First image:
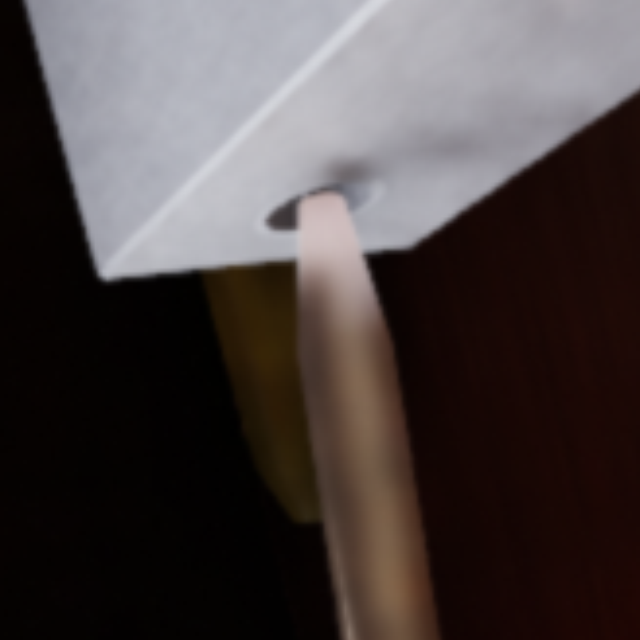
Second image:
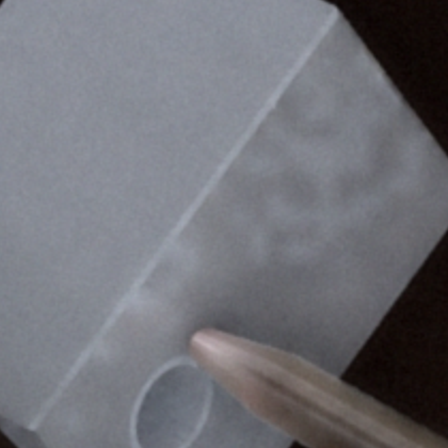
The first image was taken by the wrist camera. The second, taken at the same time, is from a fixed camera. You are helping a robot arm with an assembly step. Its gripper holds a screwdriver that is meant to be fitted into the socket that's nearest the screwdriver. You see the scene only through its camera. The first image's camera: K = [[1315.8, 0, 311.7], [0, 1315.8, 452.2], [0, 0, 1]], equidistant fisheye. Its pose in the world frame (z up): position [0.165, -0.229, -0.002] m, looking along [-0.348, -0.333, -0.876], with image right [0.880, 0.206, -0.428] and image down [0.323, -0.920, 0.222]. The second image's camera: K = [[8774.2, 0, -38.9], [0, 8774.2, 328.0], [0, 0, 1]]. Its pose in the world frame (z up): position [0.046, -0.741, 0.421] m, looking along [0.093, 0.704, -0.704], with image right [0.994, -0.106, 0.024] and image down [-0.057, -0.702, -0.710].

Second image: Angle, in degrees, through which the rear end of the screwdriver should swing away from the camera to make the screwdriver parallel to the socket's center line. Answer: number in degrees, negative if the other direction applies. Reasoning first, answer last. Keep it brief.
If it were straight, the screwdriver would be seen about 53° from end-on
It's seen about 44° from end-on
Its rear end leans 53 - 44 = 9° toward the camera, so its leading end points away from the camera
=> 9
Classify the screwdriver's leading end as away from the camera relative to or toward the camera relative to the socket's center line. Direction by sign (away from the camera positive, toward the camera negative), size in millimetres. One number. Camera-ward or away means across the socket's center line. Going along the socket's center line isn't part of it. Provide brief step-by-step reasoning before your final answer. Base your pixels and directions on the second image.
The second image: leading end at (203, 345), socket at (171, 410)
The first image: leading end at (321, 201), socket at (320, 207)
Let g be the gap along the axis, d the offset away from the second image's camera, and s the offset downward in the second image
s ≈ -5.9 mm
In the second image it looks -0.1 mm out along the axis: 0.79 g + 0.61 d = -0.1
In the first image it looks 0.2 mm across the axis (right is positive): 0.92 d - 0.39 s = 0.2
Solving: g = 1.6 mm, d = -2.3 mm
=> -2.3
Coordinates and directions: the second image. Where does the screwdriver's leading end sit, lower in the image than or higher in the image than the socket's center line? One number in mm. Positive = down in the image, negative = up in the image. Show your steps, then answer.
Leading end at (203, 345), socket at (171, 410)
Gap along the axis ≈ 1.7 mm
Pushed straight in, it lands at (188, 337)
Its miss has a component of 72.8 px up in the image
Scale that way ≈ 12.29 px/mm
Offset = 72.8 / 12.29 = 5.9 mm
=> -5.9
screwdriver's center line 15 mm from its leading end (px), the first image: (356, 425)
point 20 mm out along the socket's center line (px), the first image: (407, 478)
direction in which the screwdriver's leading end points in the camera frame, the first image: [-0.15, -0.98, 0.15]
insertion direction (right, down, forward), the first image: [-0.29, -0.95, 0.14]
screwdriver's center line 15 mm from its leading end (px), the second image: (317, 410)
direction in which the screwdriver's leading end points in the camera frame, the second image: [-0.59, -0.34, 0.73]
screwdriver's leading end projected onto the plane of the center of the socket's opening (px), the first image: (313, 177)
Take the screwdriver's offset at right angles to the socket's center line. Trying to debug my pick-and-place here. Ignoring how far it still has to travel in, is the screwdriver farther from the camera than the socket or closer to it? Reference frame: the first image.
Closer
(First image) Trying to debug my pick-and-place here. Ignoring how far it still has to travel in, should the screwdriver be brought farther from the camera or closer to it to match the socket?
Farther
